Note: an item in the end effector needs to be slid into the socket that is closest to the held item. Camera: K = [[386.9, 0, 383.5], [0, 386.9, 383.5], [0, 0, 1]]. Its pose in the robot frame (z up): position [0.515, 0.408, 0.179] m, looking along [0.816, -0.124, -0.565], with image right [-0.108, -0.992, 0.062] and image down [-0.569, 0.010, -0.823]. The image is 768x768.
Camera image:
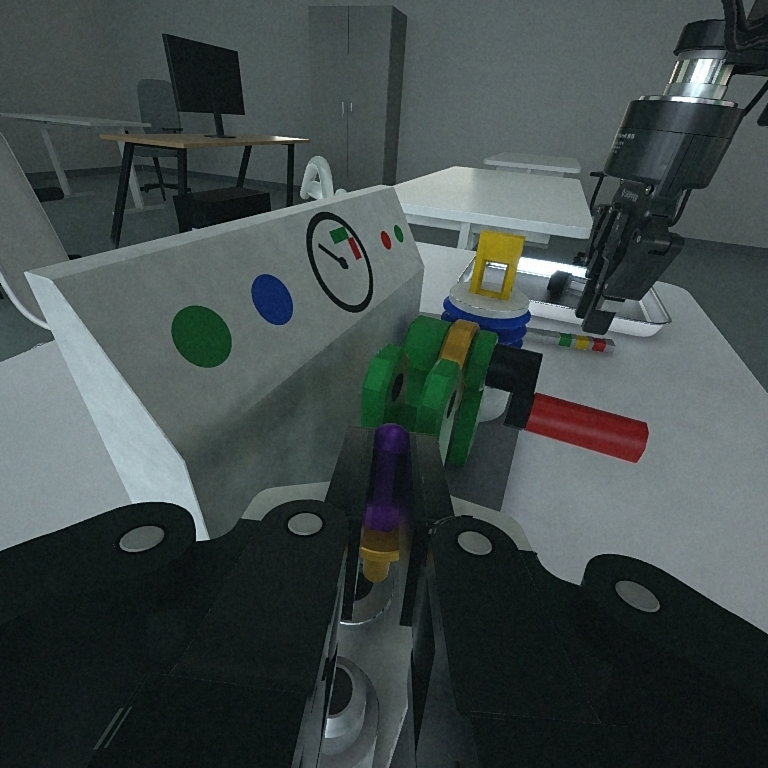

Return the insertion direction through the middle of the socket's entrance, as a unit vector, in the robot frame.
[0.00, 0.00, -1.00]

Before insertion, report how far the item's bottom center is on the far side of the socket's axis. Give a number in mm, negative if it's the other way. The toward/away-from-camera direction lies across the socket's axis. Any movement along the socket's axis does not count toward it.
-0.3

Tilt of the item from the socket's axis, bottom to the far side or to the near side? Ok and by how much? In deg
4° to the near side

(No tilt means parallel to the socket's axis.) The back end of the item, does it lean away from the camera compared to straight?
Yes

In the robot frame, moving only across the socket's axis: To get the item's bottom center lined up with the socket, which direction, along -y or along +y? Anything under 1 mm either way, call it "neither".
+y

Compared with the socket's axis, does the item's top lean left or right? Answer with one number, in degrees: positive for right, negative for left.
1

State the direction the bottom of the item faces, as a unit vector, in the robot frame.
[-0.06, 0.03, -1.00]

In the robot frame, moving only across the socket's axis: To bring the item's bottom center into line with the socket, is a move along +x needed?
Yes

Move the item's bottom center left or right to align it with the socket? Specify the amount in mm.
6.6 mm left
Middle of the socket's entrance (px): (353, 580)
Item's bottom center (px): (374, 575)
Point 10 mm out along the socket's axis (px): (354, 563)
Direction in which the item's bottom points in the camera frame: [-0.08, 0.86, 0.51]
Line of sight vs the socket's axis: 28°
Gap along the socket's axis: 4.3 mm
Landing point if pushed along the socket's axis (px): (374, 583)
